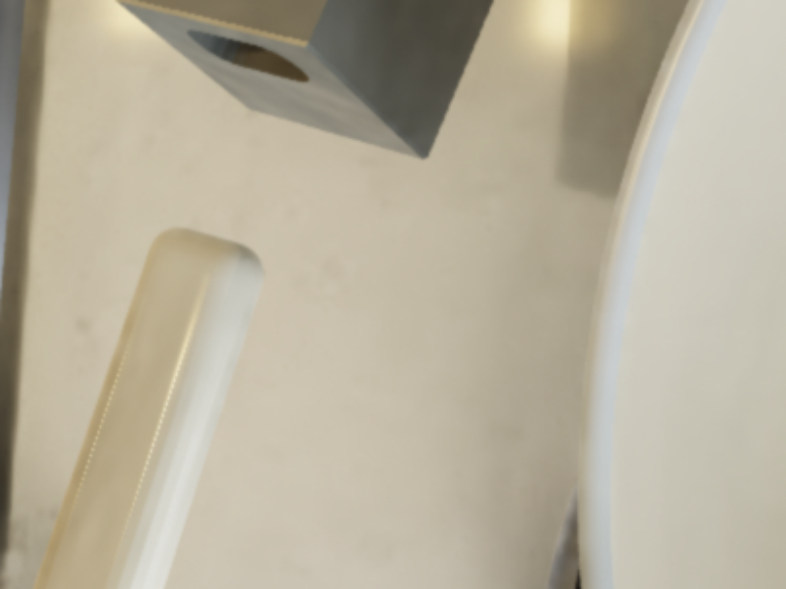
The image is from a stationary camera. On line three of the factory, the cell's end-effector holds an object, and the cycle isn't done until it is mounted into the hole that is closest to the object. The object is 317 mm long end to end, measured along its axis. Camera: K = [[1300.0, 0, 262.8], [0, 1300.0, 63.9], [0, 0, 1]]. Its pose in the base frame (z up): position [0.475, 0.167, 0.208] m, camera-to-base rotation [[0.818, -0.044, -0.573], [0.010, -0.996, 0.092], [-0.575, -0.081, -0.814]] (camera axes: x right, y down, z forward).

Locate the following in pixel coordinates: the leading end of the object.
x=215, y=236

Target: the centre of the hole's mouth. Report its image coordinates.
x=247, y=56

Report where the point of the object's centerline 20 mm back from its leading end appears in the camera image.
x=163, y=398

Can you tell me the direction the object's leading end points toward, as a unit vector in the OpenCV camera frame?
[0.30, -0.94, 0.17]

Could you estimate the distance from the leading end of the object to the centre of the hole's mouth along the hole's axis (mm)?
21

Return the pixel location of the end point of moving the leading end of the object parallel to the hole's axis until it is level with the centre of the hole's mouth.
x=284, y=82

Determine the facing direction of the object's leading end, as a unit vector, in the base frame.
[0.19, 0.95, -0.24]

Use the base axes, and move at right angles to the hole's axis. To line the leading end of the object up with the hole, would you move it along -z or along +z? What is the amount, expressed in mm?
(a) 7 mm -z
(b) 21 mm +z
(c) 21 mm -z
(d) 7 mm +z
d

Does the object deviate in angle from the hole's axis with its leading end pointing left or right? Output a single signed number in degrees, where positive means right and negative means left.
-7

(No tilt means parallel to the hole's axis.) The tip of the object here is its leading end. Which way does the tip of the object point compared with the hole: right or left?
Left

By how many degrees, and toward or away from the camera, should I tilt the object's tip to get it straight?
3 degrees, away from the camera.

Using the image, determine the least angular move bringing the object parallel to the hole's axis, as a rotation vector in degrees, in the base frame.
[-7, 0, -3]

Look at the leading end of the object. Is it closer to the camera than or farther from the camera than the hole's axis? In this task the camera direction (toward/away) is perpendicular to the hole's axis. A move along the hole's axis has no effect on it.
Farther

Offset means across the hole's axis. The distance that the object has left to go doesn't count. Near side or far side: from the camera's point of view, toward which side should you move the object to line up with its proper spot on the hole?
Near side
